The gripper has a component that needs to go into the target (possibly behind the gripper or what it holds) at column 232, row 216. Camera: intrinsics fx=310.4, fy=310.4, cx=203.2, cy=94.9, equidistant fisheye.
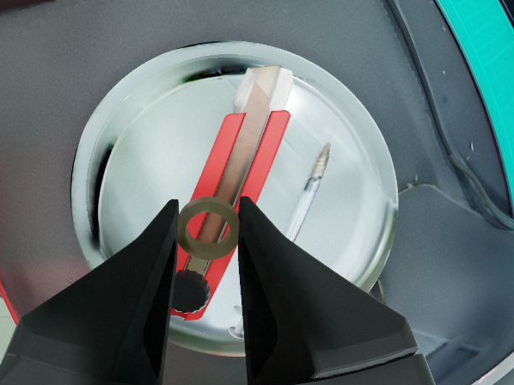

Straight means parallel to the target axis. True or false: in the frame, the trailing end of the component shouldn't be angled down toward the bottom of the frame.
True
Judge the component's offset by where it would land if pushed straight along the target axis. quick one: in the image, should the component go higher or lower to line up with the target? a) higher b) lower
b
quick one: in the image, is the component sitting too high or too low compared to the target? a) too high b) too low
a
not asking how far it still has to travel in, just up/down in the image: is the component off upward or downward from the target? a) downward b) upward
b
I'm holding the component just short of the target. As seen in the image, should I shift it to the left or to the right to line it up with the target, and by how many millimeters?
To the right, 9 mm
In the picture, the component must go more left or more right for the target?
More right
